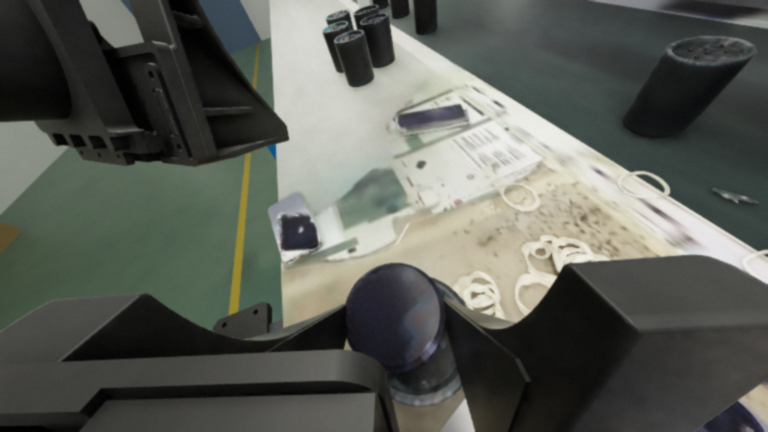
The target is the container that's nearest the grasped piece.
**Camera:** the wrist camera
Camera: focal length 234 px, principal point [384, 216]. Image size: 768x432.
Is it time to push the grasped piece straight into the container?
Not yet. Shift the grasped piece 9 mm right and 7 mm down in the image. Then slide it straight in.
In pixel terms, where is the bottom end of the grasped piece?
[395, 315]
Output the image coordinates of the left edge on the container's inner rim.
[363, 332]
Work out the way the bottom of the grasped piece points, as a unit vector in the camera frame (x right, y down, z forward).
[0.23, 0.57, 0.79]
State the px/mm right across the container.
1.6
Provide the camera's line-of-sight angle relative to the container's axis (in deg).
12
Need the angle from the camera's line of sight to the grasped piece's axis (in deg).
17
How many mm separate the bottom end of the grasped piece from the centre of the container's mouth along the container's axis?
Can't tell exactly when looking along the axis: about 0 to 13 mm. A look from the side would settle it.
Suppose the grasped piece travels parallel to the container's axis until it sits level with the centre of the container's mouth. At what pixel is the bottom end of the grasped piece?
[398, 318]
